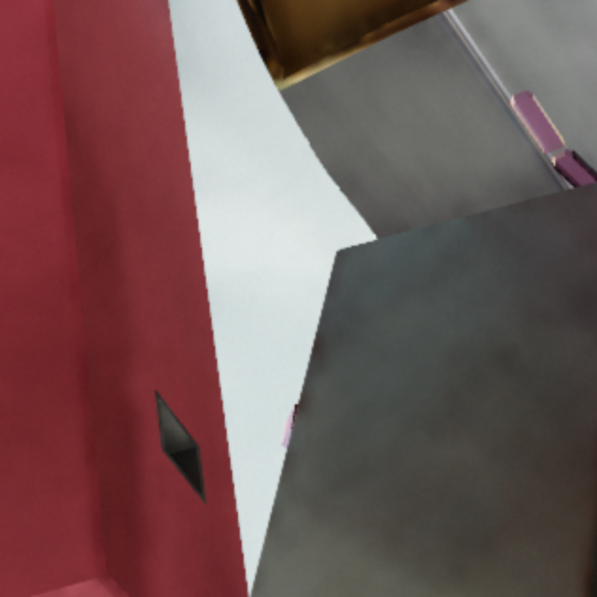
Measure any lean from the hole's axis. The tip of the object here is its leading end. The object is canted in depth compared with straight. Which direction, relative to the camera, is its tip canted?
Away from the camera

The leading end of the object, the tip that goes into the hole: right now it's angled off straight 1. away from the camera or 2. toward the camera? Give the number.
1

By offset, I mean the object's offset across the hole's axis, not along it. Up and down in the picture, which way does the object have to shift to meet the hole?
Up

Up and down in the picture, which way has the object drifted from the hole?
Down

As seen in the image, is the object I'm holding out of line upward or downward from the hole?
downward

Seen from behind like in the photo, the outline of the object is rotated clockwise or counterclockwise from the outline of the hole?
clockwise
